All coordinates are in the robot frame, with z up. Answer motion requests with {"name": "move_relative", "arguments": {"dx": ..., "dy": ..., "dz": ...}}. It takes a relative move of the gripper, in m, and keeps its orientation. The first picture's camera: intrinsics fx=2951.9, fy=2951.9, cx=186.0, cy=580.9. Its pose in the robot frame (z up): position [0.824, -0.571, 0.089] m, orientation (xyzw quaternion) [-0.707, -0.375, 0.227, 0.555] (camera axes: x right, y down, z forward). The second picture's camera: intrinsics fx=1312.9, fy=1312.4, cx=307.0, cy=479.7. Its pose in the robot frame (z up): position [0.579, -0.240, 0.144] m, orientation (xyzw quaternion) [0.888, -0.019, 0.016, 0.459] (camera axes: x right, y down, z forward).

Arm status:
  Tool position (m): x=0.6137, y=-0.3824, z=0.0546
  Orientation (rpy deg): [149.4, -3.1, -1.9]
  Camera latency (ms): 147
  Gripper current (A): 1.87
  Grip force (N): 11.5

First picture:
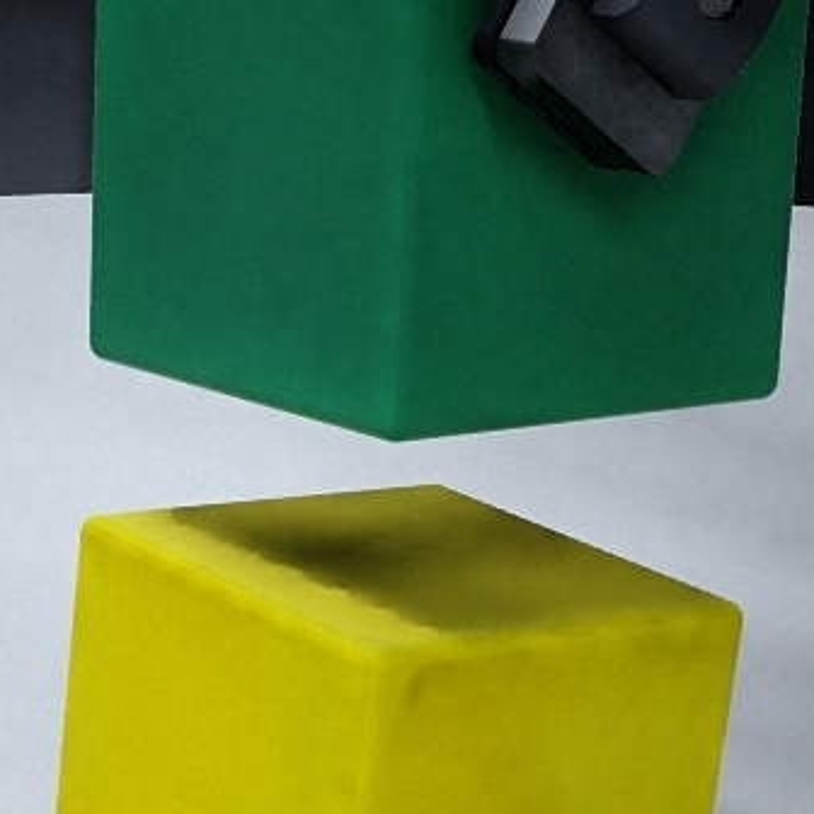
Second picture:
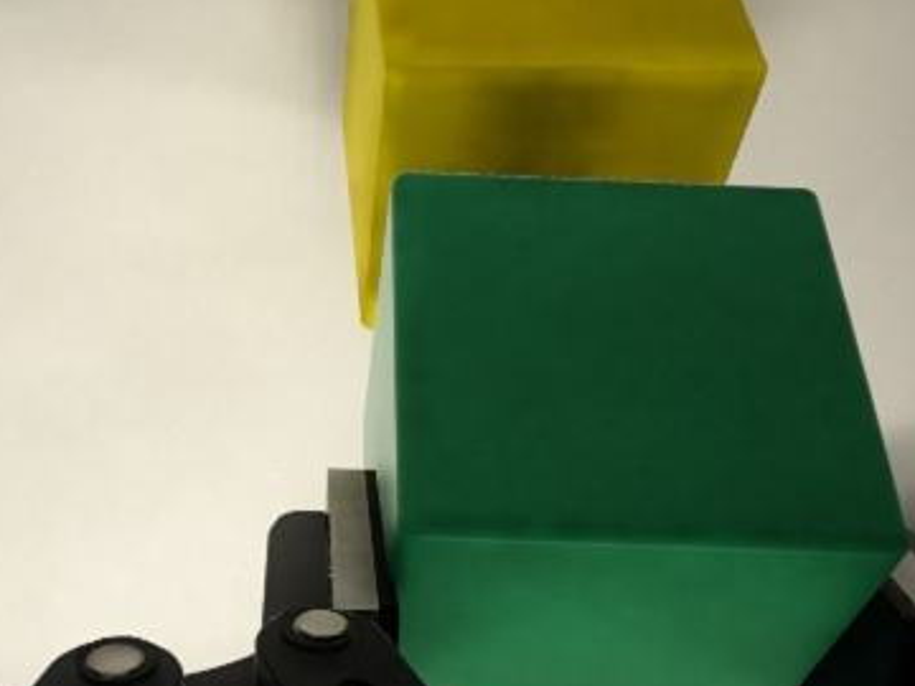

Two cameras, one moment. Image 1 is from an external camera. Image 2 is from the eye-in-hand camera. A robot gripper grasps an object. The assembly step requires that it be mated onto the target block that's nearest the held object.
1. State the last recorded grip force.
11.5 N
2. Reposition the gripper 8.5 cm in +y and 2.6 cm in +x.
{"name": "move_relative", "arguments": {"dx": 0.0260, "dy": 0.0850, "dz": 0.0000}}
